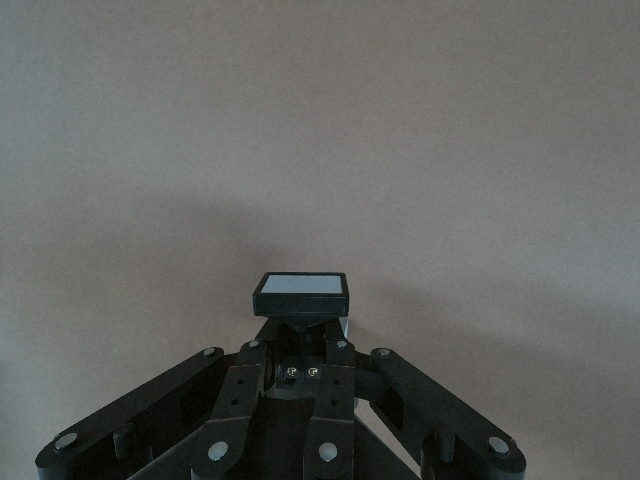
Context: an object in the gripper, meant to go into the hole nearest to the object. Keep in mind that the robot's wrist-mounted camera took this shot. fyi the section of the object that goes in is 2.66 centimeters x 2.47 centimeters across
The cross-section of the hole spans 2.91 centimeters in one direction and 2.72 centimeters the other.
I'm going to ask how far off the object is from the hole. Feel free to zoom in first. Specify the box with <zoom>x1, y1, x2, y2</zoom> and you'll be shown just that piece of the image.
<zoom>190, 260, 410, 480</zoom>
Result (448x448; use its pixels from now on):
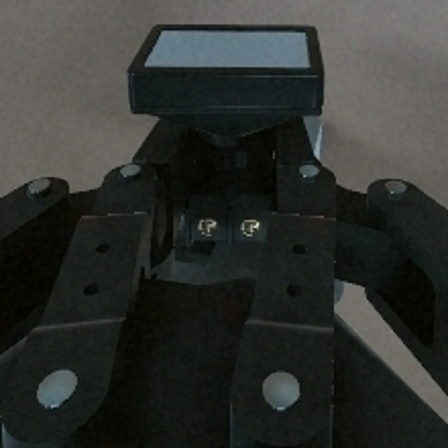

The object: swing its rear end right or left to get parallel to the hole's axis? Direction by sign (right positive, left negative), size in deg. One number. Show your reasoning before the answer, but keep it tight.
Leading end at (233, 219)
50 mm back along its center line: (230, 74)
If it were straight, that would be at (246, 61)
The difference has a component of 16.2 px left
At about 3.35 px/mm, that's 16.2 / 3.35 = 4.8 mm
Its rear end leans asin(4.8 / 50) = 6° that way, so its leading end points right
Answer: 6

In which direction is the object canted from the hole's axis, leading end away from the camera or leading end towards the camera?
away

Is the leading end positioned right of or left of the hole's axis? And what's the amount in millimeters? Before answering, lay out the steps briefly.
Leading end at (233, 219), hole at (173, 230)
Gap along the axis ≈ 5.7 mm
Pushed straight in, it lands at (232, 236)
Its miss has a component of 58.6 px right
Scale that way ≈ 3.19 px/mm
Offset = 58.6 / 3.19 = 18.4 mm
Answer: right, 18.4 mm

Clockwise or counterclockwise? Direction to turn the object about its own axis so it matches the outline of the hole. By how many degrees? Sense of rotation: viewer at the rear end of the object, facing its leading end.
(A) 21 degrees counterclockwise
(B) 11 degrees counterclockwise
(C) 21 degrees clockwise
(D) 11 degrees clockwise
D

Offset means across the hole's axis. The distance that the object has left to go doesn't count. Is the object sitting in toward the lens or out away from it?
in

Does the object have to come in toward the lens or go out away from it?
out

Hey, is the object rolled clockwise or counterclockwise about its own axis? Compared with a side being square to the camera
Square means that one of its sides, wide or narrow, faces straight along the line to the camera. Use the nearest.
clockwise
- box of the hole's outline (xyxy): [110, 201, 229, 267]
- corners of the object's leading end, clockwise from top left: (196, 192), (276, 194), (276, 249), (185, 247)
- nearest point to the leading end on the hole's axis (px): (175, 213)
